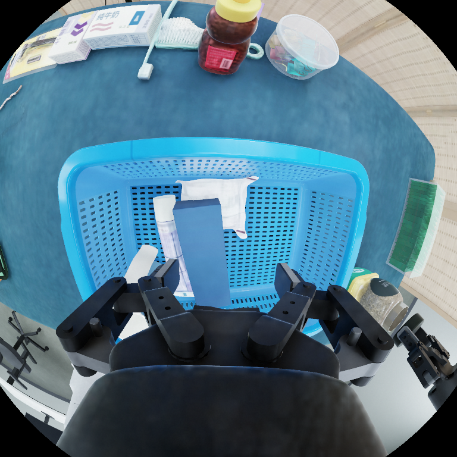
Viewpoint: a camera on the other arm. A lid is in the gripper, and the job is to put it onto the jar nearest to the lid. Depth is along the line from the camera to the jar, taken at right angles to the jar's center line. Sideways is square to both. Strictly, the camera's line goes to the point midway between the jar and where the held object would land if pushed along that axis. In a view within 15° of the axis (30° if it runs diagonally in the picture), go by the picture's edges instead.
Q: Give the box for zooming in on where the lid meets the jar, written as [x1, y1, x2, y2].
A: [340, 270, 440, 370]
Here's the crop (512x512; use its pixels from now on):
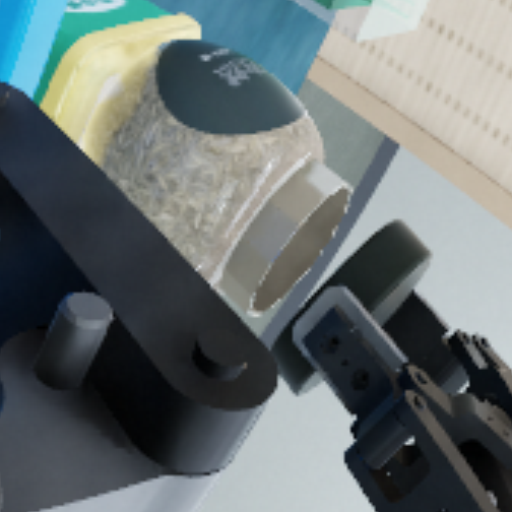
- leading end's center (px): [335, 289]
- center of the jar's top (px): [302, 251]
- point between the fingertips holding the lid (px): [347, 298]
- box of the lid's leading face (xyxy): [265, 216, 399, 357]
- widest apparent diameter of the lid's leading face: 192 px
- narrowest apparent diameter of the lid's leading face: 26 px
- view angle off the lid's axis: 81 degrees
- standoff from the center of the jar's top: 21 mm
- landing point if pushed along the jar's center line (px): [296, 254]

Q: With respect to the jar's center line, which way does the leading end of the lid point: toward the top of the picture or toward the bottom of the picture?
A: up

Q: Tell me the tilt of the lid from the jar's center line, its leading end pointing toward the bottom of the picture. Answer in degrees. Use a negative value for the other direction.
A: -7

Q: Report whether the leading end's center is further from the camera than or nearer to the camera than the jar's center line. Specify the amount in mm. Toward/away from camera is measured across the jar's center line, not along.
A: Unclear from this view: somewhere between 16 mm nearer and 5 mm further. I'd look again from closer, or from another side.
